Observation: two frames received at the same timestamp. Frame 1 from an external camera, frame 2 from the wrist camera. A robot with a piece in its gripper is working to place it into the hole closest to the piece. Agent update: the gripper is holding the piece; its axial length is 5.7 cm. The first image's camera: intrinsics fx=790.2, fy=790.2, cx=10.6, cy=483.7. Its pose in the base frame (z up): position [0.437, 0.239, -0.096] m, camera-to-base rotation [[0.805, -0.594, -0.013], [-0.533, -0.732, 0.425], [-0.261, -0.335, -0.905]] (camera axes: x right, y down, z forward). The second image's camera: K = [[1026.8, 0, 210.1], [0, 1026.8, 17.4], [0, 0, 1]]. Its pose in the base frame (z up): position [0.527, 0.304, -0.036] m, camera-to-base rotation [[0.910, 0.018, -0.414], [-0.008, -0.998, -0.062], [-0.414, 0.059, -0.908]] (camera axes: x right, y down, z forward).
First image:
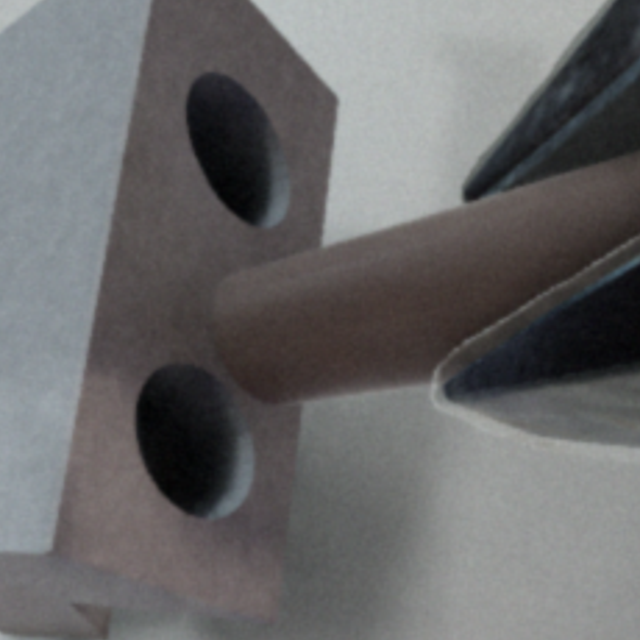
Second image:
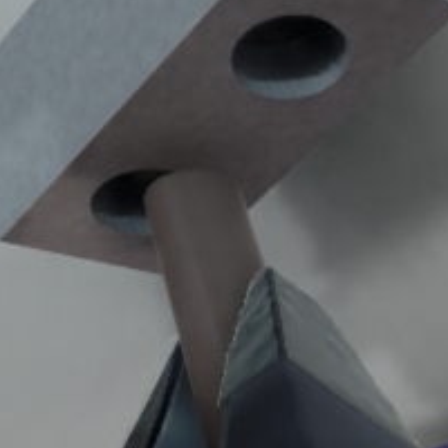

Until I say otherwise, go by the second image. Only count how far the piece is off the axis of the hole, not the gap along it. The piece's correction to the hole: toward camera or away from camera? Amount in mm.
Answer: Away from camera, 7 mm.
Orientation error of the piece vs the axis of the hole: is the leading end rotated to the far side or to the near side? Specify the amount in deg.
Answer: 1° to the far side
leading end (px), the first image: [258, 342]
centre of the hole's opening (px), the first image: [199, 442]
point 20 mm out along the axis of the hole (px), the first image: [397, 421]
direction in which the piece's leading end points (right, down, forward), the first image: [-0.62, 0.04, 0.79]
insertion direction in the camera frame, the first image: [-0.63, 0.04, 0.78]
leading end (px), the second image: [192, 196]
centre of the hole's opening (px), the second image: [148, 203]
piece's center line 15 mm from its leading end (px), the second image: [220, 284]
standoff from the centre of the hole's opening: 6 mm
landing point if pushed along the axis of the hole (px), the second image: [182, 164]
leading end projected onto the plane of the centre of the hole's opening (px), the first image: [207, 352]
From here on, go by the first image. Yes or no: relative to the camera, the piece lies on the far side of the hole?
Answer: Yes
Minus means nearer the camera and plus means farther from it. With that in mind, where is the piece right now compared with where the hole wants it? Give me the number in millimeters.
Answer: +3 mm
